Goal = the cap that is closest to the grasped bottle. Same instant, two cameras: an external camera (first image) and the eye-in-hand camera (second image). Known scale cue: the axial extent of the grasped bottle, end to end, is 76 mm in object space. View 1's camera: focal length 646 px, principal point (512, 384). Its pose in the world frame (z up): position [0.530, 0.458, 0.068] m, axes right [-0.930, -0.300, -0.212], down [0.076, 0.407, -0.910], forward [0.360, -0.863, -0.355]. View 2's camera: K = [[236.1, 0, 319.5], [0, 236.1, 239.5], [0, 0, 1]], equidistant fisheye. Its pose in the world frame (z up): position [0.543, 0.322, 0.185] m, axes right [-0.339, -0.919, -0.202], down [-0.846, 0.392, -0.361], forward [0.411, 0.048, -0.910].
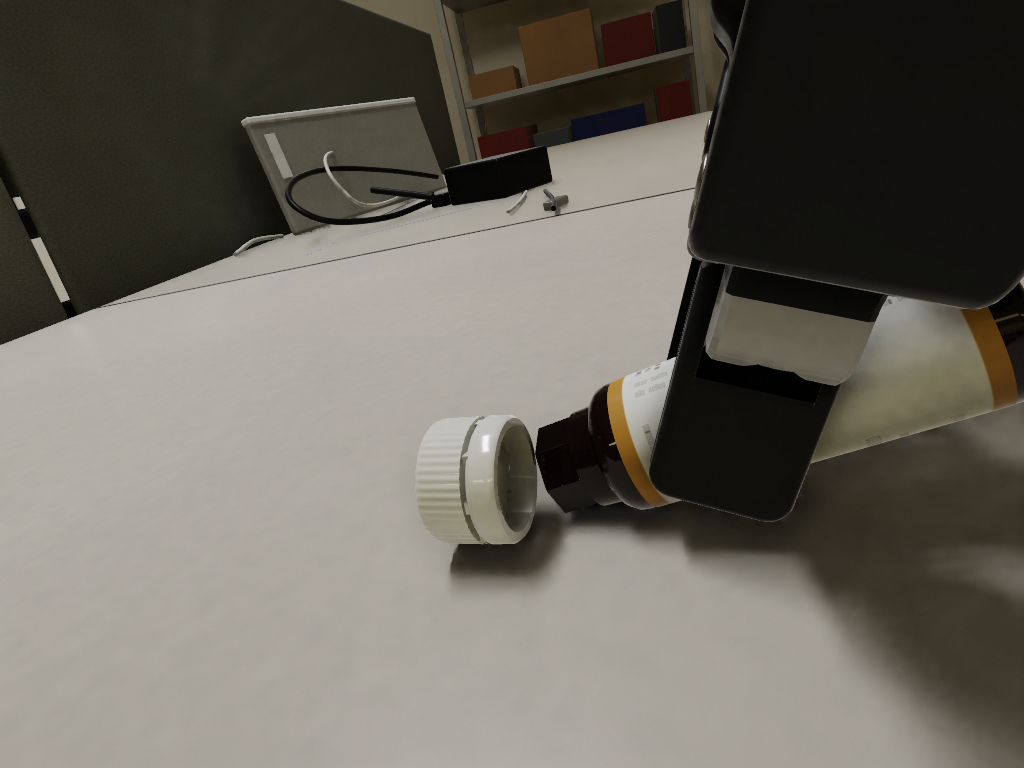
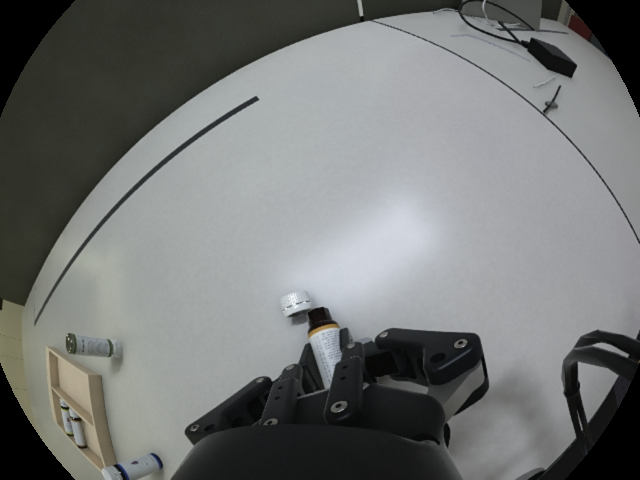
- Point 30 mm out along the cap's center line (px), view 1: (692, 473)
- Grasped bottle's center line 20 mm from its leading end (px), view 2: (325, 335)
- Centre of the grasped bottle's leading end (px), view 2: (317, 312)
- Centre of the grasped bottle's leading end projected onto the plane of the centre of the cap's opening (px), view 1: (541, 469)
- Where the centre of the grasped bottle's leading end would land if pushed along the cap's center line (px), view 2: (315, 308)
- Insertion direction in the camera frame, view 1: [-0.93, 0.08, 0.36]
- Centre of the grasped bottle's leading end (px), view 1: (558, 469)
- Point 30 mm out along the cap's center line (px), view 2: (312, 350)

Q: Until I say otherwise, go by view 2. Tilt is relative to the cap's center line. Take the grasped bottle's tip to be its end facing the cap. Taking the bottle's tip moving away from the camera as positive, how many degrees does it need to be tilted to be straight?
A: -17°
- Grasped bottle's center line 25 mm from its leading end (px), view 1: (681, 427)
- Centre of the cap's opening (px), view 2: (299, 313)

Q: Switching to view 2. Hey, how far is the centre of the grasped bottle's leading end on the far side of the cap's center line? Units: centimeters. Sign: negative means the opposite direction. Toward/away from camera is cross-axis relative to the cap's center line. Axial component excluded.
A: 0.27

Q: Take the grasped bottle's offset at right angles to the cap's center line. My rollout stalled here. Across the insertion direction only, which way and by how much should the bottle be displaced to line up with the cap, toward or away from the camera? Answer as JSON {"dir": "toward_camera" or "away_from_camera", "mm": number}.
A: {"dir": "toward_camera", "mm": 2.7}
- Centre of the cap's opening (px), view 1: (517, 478)

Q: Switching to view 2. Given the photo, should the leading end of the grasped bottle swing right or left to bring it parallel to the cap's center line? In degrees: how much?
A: 2° left

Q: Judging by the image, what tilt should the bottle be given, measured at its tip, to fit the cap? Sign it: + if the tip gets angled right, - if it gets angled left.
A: -2°

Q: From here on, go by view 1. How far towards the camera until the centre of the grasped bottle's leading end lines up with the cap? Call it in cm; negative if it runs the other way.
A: 1.30

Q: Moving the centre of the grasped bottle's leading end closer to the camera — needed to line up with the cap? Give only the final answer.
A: Yes
